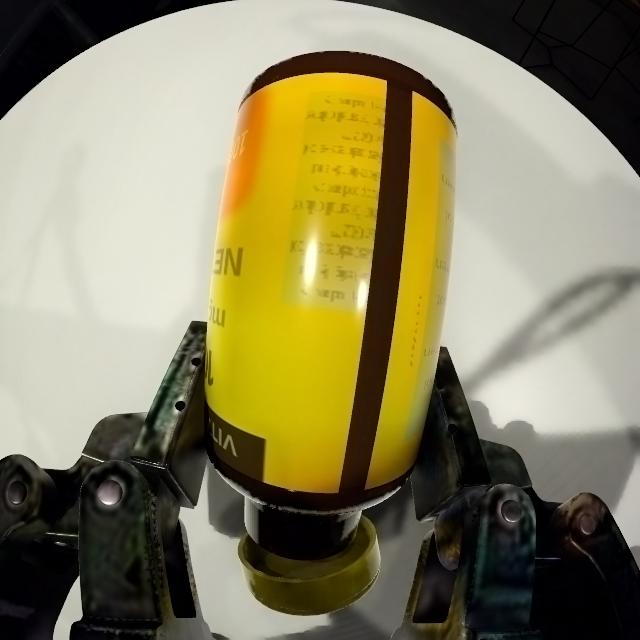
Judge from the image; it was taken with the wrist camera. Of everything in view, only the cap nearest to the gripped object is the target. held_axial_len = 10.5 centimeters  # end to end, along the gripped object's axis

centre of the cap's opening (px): (306, 538)
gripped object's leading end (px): (301, 520)
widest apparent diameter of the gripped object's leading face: 113 px
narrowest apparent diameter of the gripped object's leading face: 71 px
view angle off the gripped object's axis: 48°
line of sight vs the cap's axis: 56°
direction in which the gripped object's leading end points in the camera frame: [-0.11, 0.99, 0.10]
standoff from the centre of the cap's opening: 7.9 mm
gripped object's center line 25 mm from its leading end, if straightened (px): (285, 437)
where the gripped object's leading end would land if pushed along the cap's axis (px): (305, 542)
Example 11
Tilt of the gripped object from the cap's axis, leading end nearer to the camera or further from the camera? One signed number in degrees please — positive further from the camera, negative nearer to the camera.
+13
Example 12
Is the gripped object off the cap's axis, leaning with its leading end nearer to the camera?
no
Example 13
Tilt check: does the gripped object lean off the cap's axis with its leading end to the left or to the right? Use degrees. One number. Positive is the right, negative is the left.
-13
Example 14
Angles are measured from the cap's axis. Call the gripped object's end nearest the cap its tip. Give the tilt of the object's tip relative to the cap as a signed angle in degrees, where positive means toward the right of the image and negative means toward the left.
-13°
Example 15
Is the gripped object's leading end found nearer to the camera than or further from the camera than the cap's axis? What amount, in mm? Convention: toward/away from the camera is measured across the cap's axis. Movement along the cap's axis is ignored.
2.0 mm nearer
